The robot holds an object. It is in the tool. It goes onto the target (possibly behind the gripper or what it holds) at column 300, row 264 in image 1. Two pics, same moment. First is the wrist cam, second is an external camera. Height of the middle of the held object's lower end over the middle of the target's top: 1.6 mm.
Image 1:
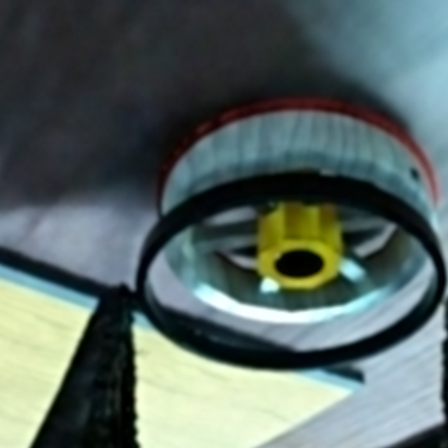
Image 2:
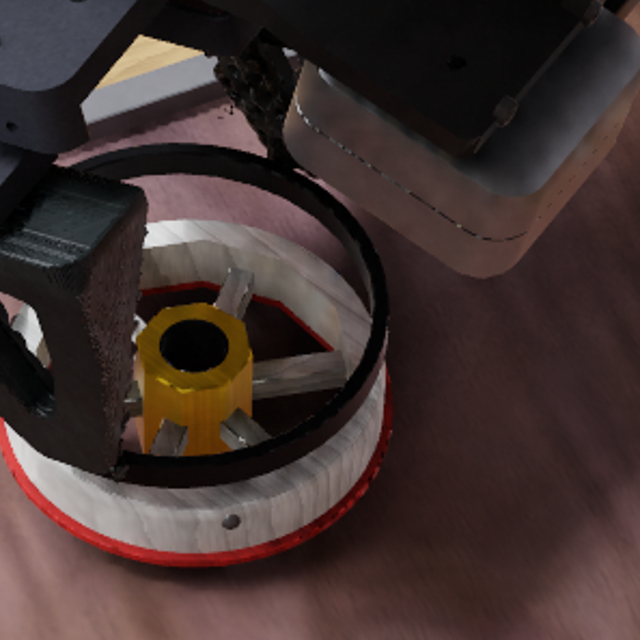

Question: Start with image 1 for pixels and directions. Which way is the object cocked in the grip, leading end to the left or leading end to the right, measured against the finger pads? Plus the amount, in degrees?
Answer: 0°

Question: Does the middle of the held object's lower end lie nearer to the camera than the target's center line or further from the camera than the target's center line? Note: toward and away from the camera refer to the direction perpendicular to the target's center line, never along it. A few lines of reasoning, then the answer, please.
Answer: Image 1: leading end at (291, 281), target at (300, 264)
Image 2: leading end at (178, 322), target at (193, 346)
Let g be the gap along the axis, d the offset away from image 1's camera, and s the offset to the right in image 1
s ≈ -2.2 mm
In image 1 it looks 3.8 mm out along the axis: 0.8 g + 0.6 d + 0.01 s = 3.8
In image 2 it looks -2.7 mm across the axis (right is positive): -0.88 d - 0.48 s = -2.7
Solving: g = 1.6 mm, d = 4.3 mm
=> further

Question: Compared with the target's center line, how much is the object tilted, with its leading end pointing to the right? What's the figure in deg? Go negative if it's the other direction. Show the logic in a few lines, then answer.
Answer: Leading end at (291, 281)
10 mm back along its center line: (292, 317)
If it were straight, that would be at (291, 317)
The difference has a component of 0.4 px to the right
At about 4.43 px/mm, that's 0.4 / 4.43 = 0.1 mm
Its tail end leans asin(0.1 / 10) = 1° that way, so its leading end points to the left
=> -1
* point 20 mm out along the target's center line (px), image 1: (302, 340)
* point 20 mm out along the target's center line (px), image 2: (194, 270)
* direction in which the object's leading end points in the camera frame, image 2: [0.02, 0.65, 0.76]
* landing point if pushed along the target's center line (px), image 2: (178, 328)
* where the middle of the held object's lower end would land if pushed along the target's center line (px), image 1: (291, 275)
